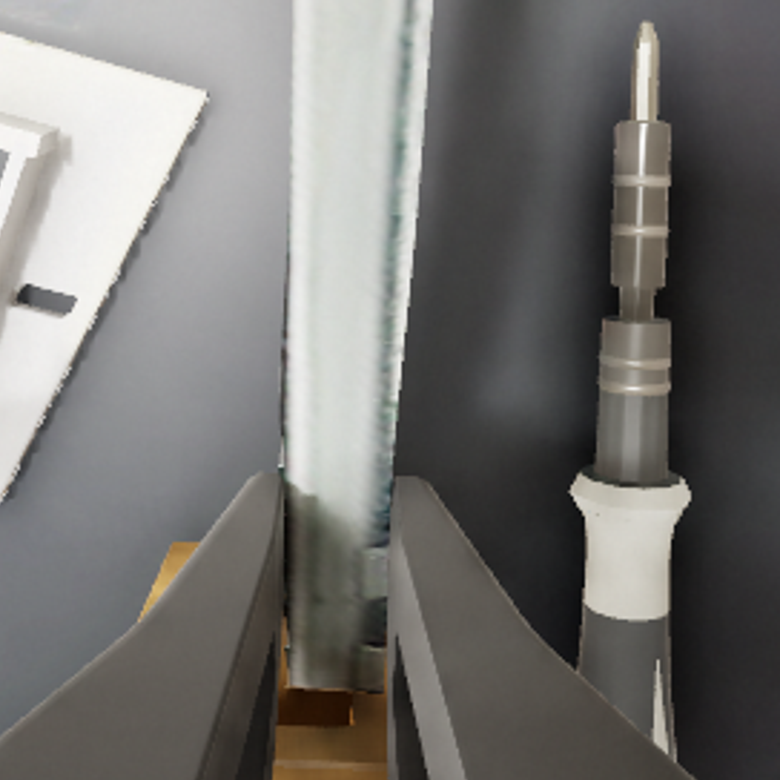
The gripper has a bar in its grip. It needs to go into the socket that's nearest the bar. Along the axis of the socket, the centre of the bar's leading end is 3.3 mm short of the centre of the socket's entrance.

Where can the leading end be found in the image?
(336, 654)

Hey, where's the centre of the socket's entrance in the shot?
(294, 693)

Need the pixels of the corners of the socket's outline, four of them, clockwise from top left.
(241, 661), (352, 665), (353, 728), (228, 723)

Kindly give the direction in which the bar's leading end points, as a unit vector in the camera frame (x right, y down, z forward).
[-0.03, 0.92, 0.39]

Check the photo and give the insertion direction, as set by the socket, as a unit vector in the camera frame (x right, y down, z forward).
[-0.03, 1.00, 0.07]

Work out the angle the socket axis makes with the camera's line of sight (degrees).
64°

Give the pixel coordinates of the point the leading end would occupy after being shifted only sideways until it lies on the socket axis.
(295, 662)

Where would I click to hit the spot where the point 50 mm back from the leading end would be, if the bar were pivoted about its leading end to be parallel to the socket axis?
(352, 192)

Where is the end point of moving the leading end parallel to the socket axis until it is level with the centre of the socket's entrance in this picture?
(335, 684)

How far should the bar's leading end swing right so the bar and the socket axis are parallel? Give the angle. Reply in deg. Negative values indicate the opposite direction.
0

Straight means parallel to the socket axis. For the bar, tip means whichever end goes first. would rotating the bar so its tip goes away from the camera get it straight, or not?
no

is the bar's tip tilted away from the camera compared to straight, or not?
yes

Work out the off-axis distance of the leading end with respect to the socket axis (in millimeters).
4.9 mm
